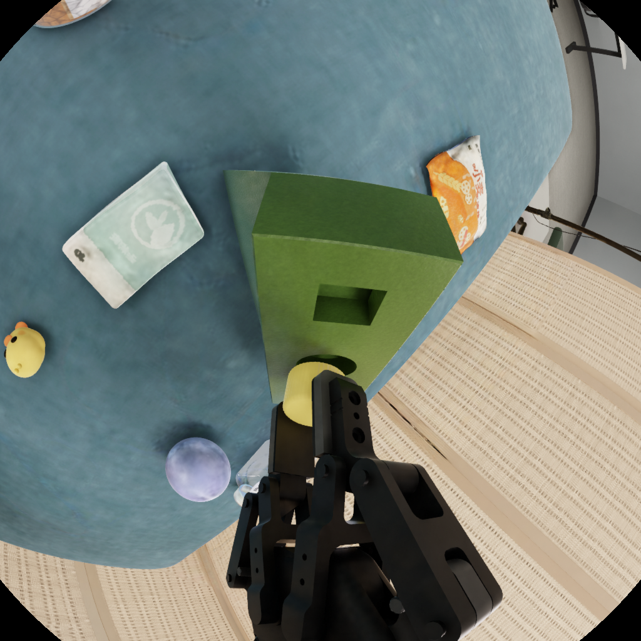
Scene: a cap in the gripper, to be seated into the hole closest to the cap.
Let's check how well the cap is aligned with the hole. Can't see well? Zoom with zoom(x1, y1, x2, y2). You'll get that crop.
zoom(240, 320, 360, 440)
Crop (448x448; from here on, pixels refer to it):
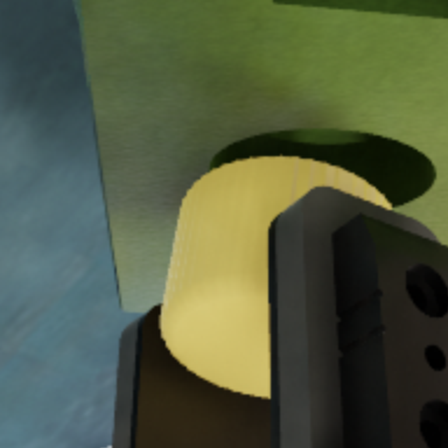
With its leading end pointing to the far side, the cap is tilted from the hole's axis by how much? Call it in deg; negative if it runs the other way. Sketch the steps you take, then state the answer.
If it were straight, the cap would be seen about 70° from end-on
It's seen about 53° from end-on
Its back end leans 70 - 53 = 17° to the near side, so its leading end points to the far side
Answer: 17
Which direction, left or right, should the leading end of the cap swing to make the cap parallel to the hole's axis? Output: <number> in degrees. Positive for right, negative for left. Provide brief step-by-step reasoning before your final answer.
Leading end at x=289, y=226
10 mm back along its center line: x=282, y=286
If it were straight, that would be at x=286, y=296
The difference has a component of 4.5 px left
At about 7.59 px/mm, that's 4.5 / 7.59 = 0.6 mm
Its back end leans asin(0.6 / 10) = 3° that way, so its leading end points right
Answer: -3
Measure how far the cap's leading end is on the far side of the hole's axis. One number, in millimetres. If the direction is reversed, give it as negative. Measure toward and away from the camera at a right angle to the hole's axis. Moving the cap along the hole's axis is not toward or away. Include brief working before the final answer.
Leading end at x=289, y=226, hole at x=322, y=176
Gap along the axis ≈ 6.2 mm
Pushed straight in, it lands at x=291, y=184
Its miss has a component of 8.4 px to the far side
Scale that way ≈ 2.74 px/mm
Offset = 8.4 / 2.74 = 3.1 mm
Answer: 3.1
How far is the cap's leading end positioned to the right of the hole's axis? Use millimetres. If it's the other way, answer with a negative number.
-4.3
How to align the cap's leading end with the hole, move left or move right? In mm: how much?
Right, 4.3 mm
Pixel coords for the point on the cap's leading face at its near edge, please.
x=292, y=154
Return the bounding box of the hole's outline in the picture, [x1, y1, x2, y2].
[208, 128, 435, 216]
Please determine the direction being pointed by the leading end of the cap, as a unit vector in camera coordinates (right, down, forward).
[0.09, -0.65, 0.75]
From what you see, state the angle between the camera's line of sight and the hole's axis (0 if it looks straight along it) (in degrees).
67°
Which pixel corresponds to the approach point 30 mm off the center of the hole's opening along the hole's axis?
x=316, y=393
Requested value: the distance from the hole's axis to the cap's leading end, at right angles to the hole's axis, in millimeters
5.3 mm
